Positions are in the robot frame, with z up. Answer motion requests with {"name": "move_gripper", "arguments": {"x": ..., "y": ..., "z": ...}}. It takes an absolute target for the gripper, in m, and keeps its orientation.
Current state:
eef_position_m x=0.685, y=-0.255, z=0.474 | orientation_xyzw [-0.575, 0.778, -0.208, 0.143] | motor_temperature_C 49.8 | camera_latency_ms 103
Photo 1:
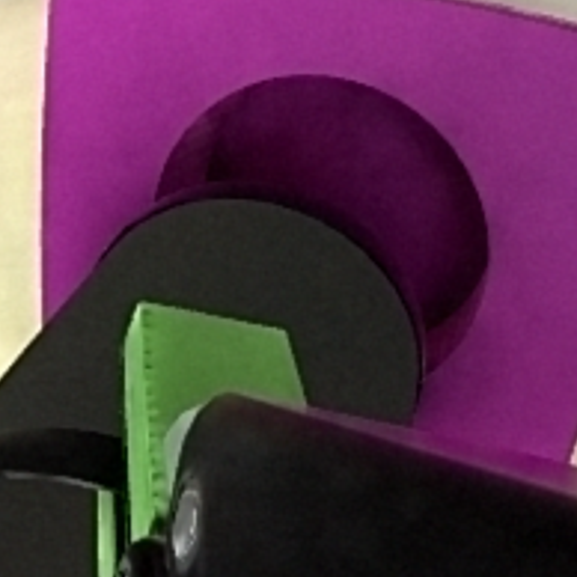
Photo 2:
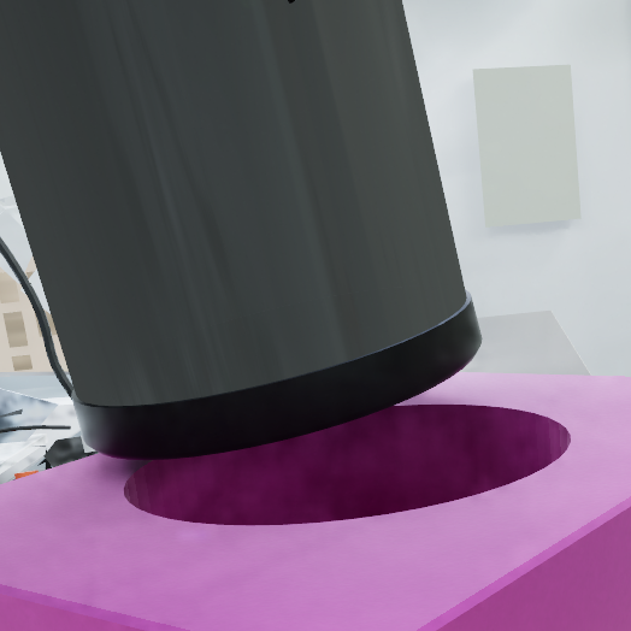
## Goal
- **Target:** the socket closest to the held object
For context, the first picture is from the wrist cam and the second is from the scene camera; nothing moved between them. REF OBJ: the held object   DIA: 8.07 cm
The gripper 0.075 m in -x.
{"name": "move_gripper", "arguments": {"x": 0.610, "y": -0.255, "z": 0.474}}
